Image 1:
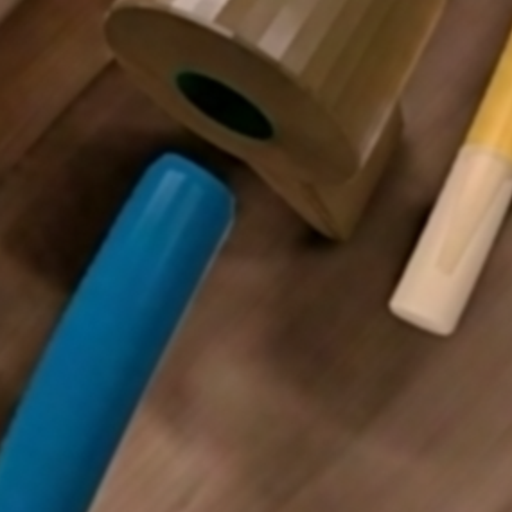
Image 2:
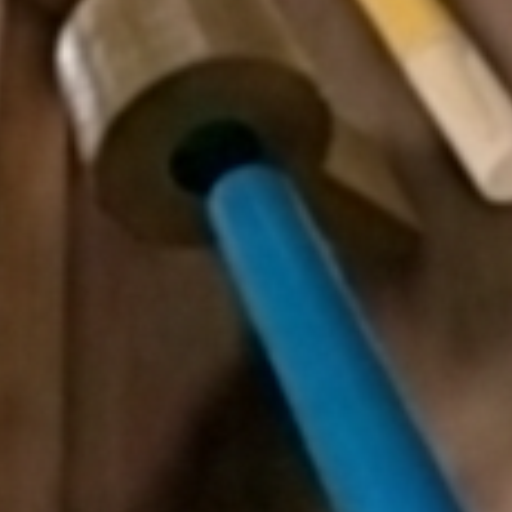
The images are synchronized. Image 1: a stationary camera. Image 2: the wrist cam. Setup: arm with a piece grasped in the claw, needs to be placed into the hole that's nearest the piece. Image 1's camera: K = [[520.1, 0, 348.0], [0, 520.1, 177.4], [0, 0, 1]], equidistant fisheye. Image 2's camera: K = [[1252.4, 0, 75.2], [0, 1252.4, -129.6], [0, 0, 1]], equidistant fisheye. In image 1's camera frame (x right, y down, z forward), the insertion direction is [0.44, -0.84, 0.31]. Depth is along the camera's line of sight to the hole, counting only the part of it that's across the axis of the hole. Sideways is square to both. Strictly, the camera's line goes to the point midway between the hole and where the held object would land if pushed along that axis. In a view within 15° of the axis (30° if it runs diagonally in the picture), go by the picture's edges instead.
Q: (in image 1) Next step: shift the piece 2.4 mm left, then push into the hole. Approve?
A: Not yet. Swing the piece's rear end 7 degrees to the far side, pivoting on its leading end. Then make that move, and push it straight in.
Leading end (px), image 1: [199, 176]
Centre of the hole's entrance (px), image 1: [223, 107]
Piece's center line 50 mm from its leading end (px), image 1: [43, 476]
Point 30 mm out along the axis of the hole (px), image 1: [122, 278]
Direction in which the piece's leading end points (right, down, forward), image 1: [0.39, -0.82, 0.42]
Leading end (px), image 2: [244, 192]
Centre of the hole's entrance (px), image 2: [215, 157]
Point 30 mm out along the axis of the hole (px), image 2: [262, 269]
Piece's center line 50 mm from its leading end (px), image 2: [333, 378]
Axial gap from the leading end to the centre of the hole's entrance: 11.2 mm
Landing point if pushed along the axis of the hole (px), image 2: [227, 153]
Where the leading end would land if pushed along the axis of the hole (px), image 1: [236, 115]
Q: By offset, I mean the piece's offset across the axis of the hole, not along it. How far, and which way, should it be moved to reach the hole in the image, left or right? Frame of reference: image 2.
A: 2.4 mm left
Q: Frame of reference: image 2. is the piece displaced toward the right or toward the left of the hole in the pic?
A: toward the right
